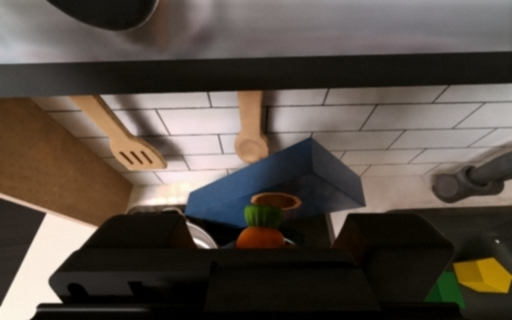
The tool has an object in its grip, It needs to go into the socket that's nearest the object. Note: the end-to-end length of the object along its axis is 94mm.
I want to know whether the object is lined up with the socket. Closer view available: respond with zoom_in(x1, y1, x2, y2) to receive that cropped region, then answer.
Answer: zoom_in(220, 150, 350, 280)
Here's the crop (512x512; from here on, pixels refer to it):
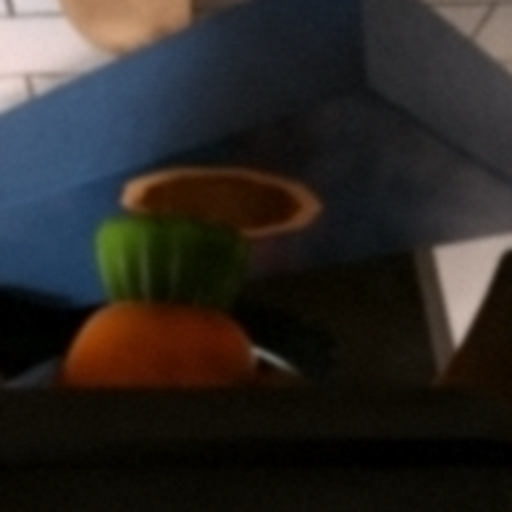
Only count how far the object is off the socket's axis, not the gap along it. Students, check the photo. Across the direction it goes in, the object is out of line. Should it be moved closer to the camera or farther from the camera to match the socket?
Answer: Farther
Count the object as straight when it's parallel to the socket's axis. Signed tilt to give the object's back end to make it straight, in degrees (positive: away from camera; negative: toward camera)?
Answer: -5°
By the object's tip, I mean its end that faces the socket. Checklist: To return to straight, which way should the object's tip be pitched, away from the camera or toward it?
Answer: The tip should be pitched 5° away from the camera.
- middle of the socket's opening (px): (219, 205)
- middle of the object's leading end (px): (175, 215)
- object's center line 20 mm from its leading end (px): (168, 319)
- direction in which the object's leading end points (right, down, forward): [0.09, -0.90, 0.43]
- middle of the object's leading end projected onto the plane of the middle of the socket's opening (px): (177, 194)
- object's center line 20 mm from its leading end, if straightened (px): (169, 318)
